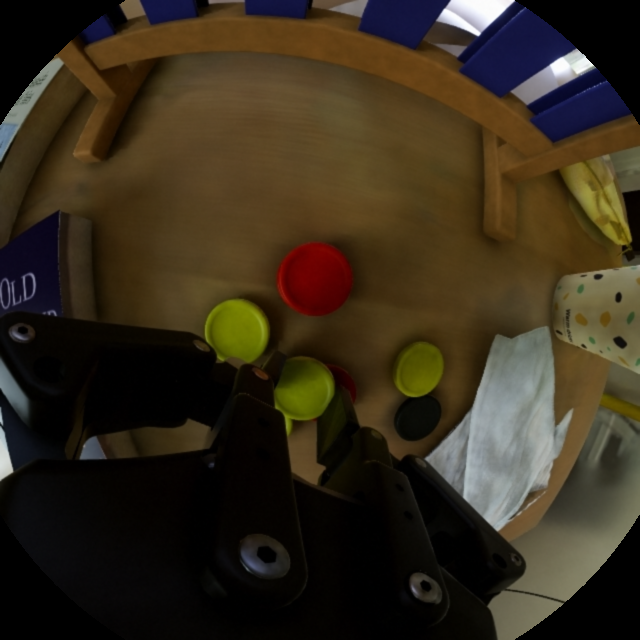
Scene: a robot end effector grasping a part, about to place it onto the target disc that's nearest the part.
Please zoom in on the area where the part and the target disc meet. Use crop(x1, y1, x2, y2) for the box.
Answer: crop(150, 300, 360, 510)
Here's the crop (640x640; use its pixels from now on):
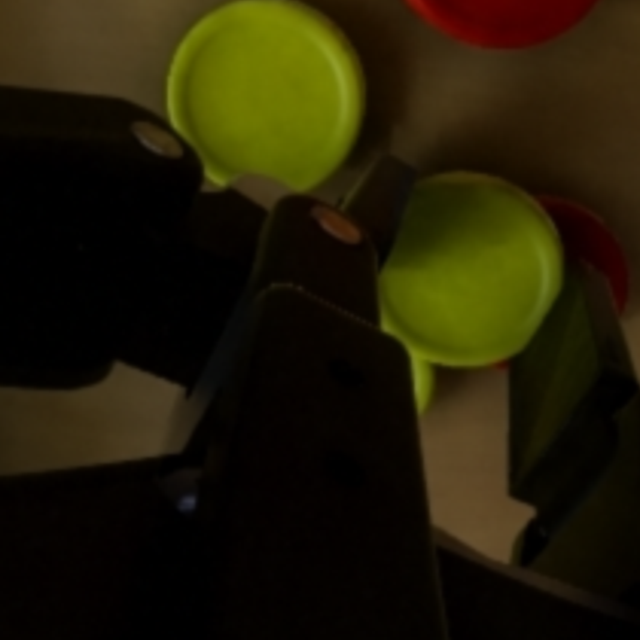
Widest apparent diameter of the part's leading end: 199 px
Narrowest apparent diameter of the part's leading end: 181 px
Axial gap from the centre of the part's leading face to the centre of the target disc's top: 2 mm
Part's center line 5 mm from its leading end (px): [462, 278]
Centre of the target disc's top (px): [539, 294]
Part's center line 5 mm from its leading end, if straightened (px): [466, 278]

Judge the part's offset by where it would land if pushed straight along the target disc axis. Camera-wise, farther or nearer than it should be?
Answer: Nearer

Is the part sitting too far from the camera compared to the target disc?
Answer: No

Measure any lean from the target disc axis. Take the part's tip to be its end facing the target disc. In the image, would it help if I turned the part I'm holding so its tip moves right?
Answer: No

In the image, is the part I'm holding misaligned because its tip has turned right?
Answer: Yes

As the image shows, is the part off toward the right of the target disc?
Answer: No

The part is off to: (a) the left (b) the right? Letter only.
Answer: a
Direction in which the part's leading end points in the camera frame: [-0.04, -0.13, 0.99]
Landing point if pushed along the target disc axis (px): [462, 260]
